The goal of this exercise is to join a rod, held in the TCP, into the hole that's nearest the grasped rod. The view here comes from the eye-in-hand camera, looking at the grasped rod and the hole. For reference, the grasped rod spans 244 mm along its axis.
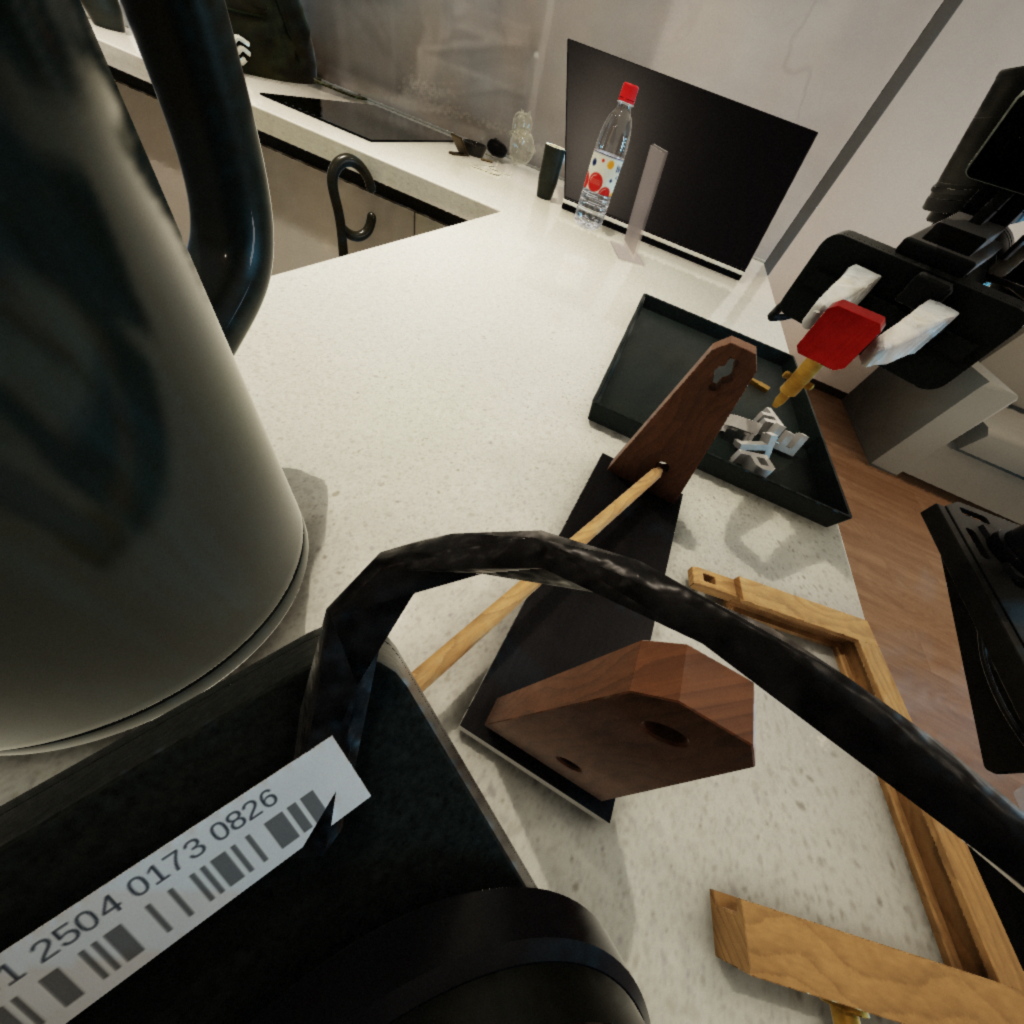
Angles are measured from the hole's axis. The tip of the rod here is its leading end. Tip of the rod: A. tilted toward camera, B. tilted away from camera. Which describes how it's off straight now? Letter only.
B
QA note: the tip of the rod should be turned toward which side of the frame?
Left
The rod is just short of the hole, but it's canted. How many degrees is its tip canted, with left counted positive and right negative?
-16°
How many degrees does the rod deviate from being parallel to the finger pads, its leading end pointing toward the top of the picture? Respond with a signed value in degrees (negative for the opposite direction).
0
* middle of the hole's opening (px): x=661, y=467
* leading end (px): x=659, y=470
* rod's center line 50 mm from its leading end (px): x=624, y=500
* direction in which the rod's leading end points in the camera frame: [0.68, -0.45, 0.58]
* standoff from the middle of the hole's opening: 4.3 mm
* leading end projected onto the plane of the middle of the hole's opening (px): x=660, y=467
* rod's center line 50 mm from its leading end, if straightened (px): x=644, y=516
